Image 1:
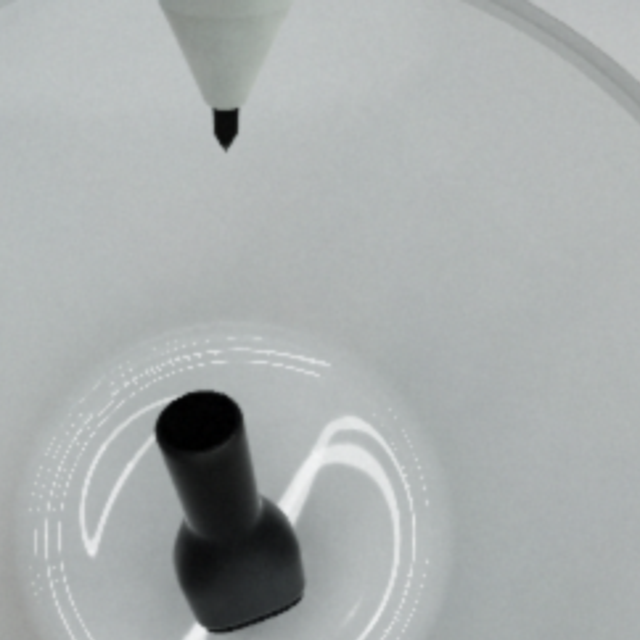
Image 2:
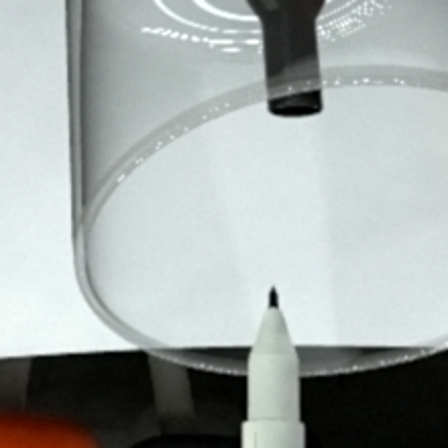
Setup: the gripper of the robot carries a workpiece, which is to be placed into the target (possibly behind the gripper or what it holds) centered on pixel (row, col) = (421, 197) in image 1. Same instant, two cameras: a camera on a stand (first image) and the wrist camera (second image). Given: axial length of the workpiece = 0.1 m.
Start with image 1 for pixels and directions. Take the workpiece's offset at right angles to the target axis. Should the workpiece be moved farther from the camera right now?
Yes
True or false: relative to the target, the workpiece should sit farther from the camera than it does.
True
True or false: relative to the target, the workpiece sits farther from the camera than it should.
False
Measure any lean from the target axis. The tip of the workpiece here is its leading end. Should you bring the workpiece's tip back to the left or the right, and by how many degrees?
The right, 7°
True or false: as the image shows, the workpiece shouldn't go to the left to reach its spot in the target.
False
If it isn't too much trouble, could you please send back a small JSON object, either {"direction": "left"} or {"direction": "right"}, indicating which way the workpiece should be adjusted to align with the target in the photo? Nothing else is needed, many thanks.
{"direction": "left"}
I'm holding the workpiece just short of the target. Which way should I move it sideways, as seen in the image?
Left.
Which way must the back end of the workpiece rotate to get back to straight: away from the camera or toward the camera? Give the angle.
Away from the camera, 11°
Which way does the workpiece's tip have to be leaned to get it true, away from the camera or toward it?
Toward
